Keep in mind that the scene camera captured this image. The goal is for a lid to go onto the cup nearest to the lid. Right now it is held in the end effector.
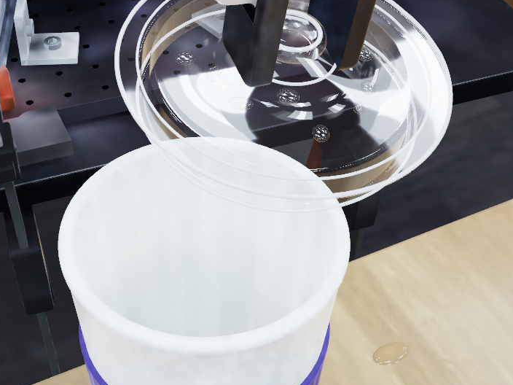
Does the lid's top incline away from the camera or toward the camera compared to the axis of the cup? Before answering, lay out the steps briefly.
Leading end at (276, 100)
20 mm back along its center line: (288, 49)
If it were straight, that would be at (280, 43)
The difference has a component of 5.4 px toward the camera
At about 2.07 px/mm, that's 5.4 / 2.07 = 2.6 mm
Its top leans asin(2.6 / 20) = 7° that way, so its leading end points away from the camera
So: Toward

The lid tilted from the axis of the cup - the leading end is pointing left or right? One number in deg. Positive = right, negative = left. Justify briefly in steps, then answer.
Leading end at (276, 100)
20 mm back along its center line: (288, 49)
If it were straight, that would be at (280, 43)
The difference has a component of 7.4 px right
At about 3.65 px/mm, that's 7.4 / 3.65 = 2.0 mm
Its top leans asin(2.0 / 20) = 6° that way, so its leading end points left
So: -6

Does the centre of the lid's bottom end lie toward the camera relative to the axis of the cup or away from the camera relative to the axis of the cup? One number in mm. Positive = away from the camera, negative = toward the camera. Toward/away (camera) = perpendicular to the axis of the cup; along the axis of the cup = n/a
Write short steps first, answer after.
Leading end at (276, 100), cup at (204, 228)
Gap along the axis ≈ 38.8 mm
Pushed straight on, it lands at (270, 196)
Its miss has a component of 33.9 px away from the camera
Scale that way ≈ 2.26 px/mm
Offset = 33.9 / 2.26 = 15.0 mm
So: +15.0

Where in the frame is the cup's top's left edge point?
(59, 223)

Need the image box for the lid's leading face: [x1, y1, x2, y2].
[135, 9, 415, 213]

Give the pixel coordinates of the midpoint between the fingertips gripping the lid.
(287, 54)

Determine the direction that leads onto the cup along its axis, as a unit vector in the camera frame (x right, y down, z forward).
[-0.01, 0.75, 0.67]

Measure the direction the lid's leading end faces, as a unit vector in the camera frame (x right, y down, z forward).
[-0.10, 0.65, 0.76]

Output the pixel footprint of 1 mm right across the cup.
3.2

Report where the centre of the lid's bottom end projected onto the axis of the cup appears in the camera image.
(204, 131)
